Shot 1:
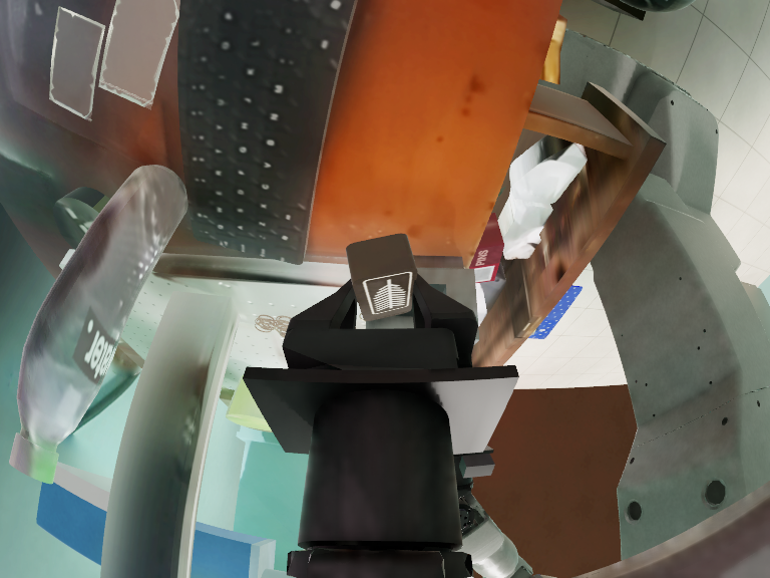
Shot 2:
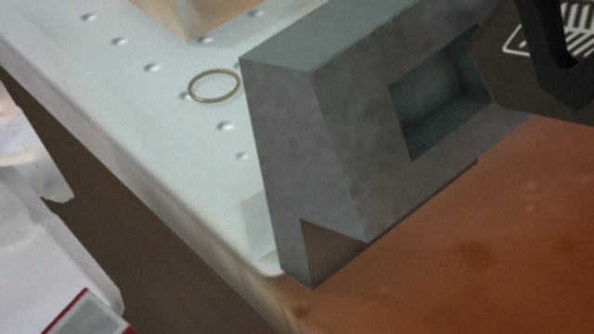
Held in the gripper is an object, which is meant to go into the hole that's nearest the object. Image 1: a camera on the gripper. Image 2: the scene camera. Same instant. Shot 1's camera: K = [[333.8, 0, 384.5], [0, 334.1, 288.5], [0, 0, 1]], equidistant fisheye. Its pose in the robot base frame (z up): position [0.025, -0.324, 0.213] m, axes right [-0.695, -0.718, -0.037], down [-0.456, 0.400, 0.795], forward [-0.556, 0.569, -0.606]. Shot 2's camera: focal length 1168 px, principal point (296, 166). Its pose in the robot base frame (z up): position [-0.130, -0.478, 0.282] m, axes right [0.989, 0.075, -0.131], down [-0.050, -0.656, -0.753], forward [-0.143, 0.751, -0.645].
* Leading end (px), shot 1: (384, 303)
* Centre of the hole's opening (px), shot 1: (420, 299)
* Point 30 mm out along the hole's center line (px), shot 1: (424, 284)
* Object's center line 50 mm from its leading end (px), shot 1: (381, 275)
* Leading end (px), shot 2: (504, 39)
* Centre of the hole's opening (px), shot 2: (444, 91)
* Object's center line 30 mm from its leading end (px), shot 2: (584, 50)
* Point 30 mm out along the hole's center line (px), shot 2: (520, 106)
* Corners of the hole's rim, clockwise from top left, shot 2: (387, 86), (477, 22), (498, 97), (411, 162)
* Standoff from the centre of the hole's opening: 1.8 mm
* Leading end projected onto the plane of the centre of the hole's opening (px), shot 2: (500, 39)
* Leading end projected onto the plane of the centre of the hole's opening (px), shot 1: (384, 304)
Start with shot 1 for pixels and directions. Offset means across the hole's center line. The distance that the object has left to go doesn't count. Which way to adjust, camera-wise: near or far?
Far.
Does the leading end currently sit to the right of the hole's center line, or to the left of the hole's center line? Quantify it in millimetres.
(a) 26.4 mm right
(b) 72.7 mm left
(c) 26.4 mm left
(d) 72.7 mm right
c
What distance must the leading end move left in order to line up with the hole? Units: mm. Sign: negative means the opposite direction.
-26.4
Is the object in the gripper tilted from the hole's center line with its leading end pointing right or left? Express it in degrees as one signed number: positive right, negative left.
1
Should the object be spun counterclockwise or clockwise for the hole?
Clockwise
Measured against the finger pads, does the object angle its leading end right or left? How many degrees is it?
Right, 1°
